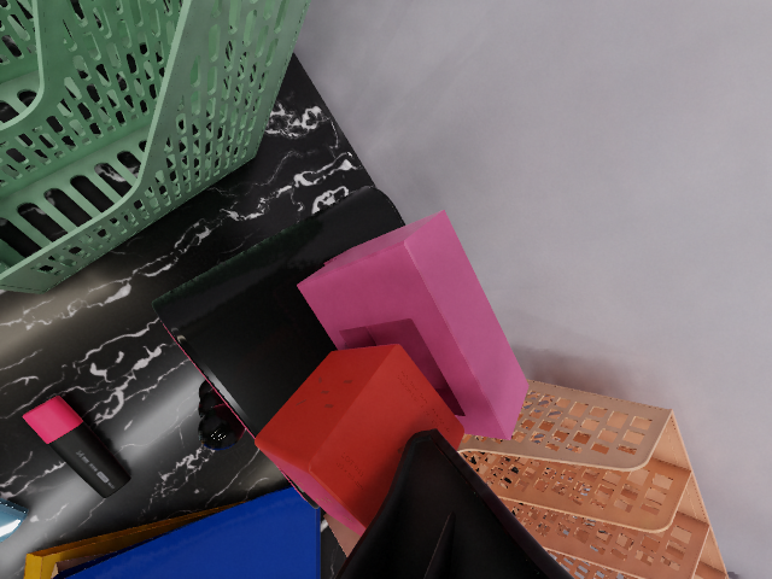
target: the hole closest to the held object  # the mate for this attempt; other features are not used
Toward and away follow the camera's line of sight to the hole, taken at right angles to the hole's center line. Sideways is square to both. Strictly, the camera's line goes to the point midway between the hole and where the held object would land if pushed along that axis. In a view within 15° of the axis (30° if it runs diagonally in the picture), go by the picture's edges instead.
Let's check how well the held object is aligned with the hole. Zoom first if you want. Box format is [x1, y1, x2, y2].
[290, 210, 610, 530]
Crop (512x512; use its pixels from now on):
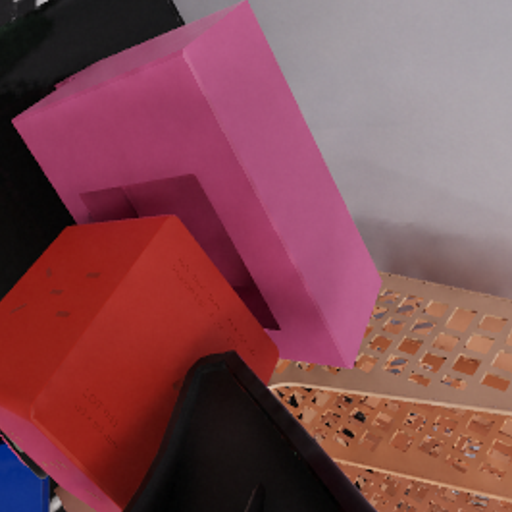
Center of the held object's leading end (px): [167, 281]
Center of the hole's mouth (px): [172, 257]
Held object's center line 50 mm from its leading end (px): [74, 424]
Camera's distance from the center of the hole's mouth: 18.2 cm
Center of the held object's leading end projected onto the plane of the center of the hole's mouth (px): [181, 264]
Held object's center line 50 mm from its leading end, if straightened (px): [69, 413]
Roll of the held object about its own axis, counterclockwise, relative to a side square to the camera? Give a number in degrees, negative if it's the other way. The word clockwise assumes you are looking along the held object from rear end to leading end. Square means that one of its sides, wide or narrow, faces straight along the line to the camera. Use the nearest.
-33
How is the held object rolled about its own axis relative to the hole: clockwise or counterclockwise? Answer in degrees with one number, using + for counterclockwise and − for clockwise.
3
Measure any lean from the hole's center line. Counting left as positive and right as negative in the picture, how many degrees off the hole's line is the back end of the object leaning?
-3°
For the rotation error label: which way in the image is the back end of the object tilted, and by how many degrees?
Right, 3°
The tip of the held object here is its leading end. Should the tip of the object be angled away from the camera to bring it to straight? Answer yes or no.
yes
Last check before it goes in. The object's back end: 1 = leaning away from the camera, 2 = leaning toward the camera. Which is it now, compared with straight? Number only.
1
